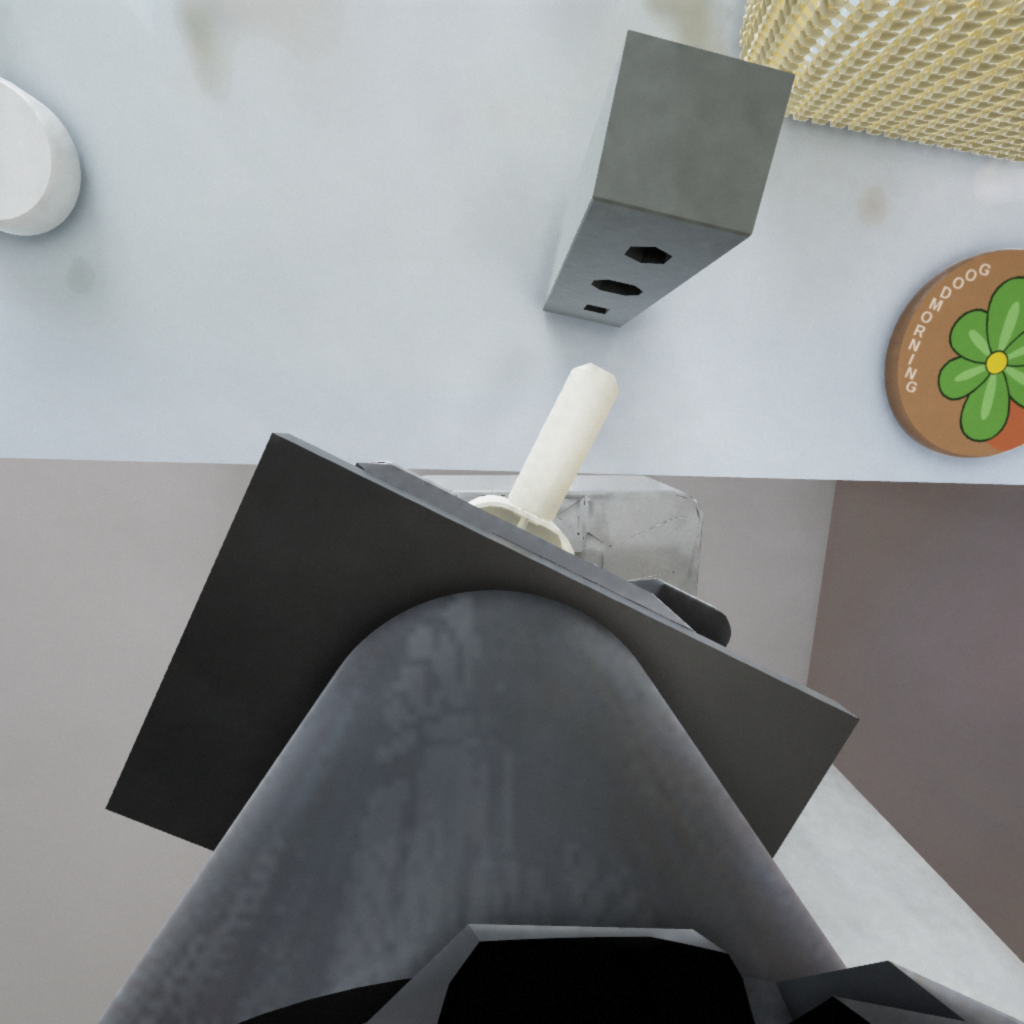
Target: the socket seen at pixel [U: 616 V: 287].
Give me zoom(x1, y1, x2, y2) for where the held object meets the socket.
zoom(440, 160, 900, 620)
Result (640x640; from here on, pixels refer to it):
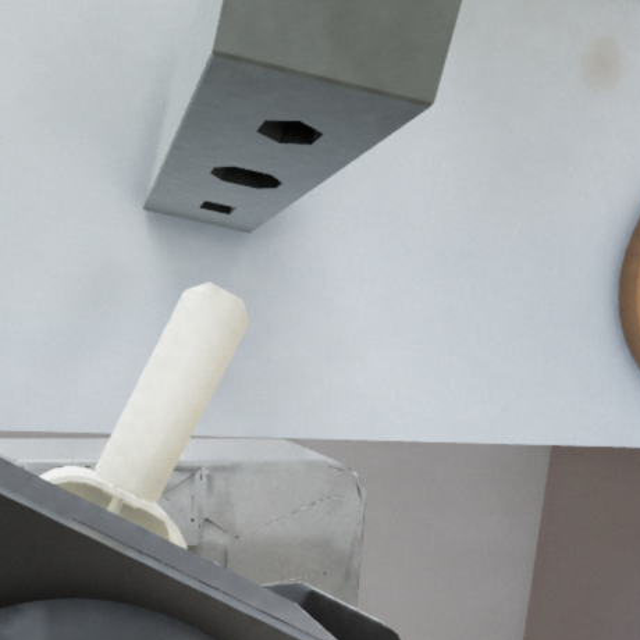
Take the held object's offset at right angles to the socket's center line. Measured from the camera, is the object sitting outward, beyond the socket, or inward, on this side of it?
Inward
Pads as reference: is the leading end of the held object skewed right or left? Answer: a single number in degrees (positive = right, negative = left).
0
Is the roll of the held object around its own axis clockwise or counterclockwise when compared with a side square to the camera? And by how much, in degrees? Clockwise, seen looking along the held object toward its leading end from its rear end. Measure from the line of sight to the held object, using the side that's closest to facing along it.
Clockwise, 8 degrees
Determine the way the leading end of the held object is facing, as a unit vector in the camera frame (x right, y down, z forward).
[0.45, -0.89, -0.10]
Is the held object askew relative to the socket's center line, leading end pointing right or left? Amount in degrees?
Right, 14 degrees
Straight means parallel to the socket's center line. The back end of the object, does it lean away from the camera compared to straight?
No
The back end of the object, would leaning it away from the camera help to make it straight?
Yes
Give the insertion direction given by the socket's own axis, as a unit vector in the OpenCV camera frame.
[0.20, -0.96, -0.19]
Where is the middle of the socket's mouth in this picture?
x=246, y=178
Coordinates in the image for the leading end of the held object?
x=223, y=292
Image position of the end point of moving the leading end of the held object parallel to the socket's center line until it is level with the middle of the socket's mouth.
x=254, y=157
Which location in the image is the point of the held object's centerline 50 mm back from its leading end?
x=129, y=477
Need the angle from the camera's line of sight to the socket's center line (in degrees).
74 degrees
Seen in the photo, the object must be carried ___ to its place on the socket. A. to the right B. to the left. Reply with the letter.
B
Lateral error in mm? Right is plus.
0.9 mm
